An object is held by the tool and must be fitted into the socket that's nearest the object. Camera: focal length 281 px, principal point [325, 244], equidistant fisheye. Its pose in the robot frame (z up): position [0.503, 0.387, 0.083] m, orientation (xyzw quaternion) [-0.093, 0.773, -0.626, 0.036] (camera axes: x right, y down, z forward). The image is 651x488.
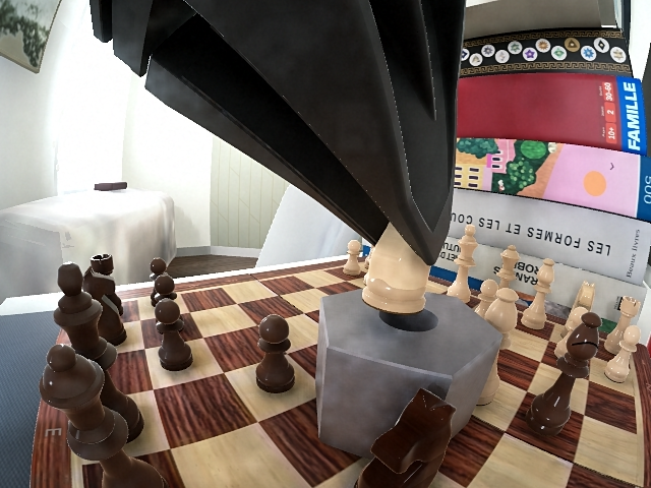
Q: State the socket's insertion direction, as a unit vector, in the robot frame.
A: [0.00, 0.00, -1.00]

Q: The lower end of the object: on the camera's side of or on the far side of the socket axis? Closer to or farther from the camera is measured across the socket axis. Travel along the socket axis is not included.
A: camera's side

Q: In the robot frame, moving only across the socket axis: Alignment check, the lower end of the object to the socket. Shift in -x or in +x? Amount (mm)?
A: -x, 6.0 mm

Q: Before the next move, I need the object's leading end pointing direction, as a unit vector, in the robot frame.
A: [0.04, 0.08, -1.00]

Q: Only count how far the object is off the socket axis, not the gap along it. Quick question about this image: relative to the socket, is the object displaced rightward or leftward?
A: It's displaced leftward.

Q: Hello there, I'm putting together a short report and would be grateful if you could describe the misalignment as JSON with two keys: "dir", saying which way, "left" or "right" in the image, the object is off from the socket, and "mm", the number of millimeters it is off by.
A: {"dir": "left", "mm": 5.4}

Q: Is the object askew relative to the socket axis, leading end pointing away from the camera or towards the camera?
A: towards

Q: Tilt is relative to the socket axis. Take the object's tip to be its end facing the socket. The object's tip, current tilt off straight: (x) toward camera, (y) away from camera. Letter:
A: x

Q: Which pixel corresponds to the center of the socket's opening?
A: [409, 316]

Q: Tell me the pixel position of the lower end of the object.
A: [392, 302]

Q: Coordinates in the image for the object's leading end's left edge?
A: [362, 296]

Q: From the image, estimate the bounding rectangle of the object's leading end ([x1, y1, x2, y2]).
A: [361, 292, 423, 314]

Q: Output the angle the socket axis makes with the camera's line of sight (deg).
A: 64.9°

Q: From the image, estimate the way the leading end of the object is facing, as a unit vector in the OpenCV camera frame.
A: [-0.12, 0.98, 0.15]

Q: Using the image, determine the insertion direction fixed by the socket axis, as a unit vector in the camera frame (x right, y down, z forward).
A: [-0.06, 0.98, 0.21]

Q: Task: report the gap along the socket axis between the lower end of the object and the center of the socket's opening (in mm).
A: 5.9 mm

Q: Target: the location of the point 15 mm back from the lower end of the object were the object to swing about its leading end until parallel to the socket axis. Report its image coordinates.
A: [400, 250]
